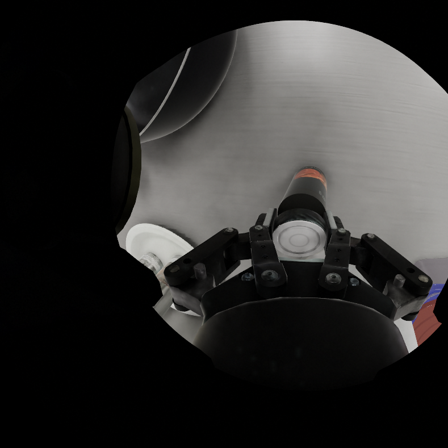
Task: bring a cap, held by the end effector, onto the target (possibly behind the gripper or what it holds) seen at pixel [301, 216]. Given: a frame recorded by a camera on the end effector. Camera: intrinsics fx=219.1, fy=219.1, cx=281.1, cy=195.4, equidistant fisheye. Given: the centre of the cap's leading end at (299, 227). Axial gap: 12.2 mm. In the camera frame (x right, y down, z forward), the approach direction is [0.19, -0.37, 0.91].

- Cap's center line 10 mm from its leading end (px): (299, 237)
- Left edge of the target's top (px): (277, 210)
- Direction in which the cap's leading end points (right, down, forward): [0.07, -0.62, 0.78]
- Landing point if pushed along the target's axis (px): (301, 220)
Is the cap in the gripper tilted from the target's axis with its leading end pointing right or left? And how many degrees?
9 degrees left
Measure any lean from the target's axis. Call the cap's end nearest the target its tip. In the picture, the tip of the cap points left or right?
left
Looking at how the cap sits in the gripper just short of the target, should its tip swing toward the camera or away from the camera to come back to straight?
Its tip should swing 15° away from the camera.
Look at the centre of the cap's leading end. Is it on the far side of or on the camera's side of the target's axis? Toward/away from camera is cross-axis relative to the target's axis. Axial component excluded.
Far side
